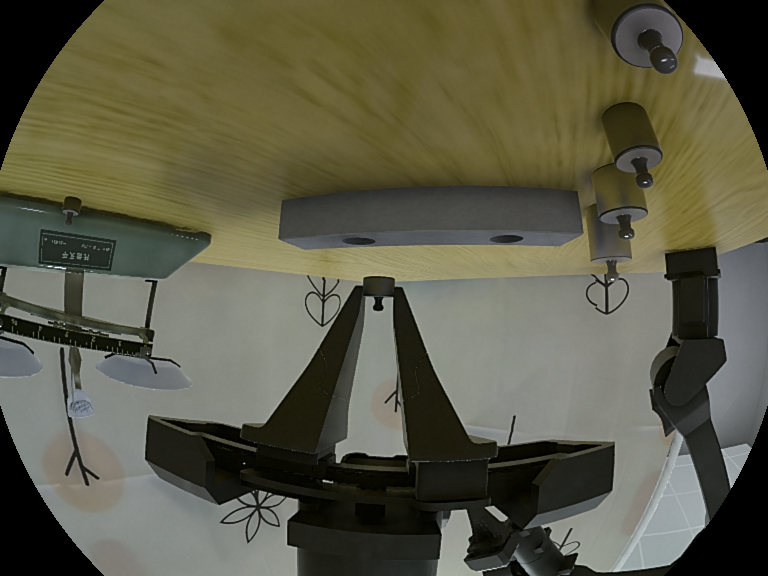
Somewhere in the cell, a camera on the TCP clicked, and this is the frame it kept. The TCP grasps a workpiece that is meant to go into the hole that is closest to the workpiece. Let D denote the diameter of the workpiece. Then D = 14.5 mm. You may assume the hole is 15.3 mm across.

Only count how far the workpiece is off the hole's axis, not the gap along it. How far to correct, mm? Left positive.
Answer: 9.5 mm
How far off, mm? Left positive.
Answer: -9.5 mm
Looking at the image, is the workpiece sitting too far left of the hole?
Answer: No
